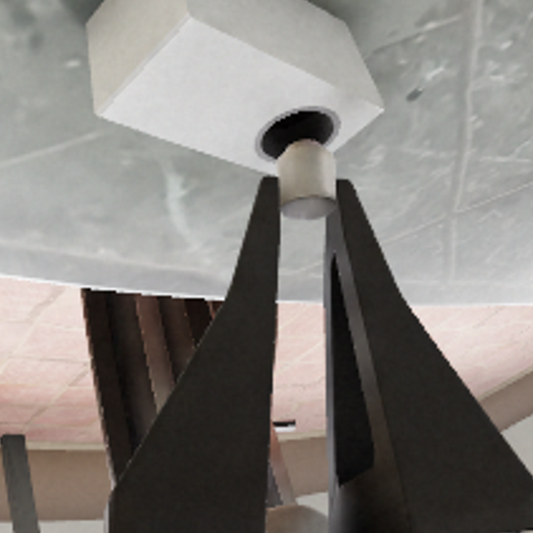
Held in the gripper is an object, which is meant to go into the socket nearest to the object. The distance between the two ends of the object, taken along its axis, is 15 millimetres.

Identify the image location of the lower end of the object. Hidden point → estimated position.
(303, 148)

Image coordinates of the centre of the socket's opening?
(297, 136)

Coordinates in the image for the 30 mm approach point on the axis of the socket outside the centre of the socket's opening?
(341, 255)

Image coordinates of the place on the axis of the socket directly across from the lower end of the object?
(302, 150)

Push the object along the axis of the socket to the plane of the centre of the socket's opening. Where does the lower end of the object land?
(298, 134)

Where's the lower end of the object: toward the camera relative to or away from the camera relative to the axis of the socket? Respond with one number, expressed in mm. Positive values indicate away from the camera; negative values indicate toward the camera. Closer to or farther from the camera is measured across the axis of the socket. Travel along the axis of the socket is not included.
-0.4

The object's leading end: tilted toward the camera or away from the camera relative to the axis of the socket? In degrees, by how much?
toward, 1 degree
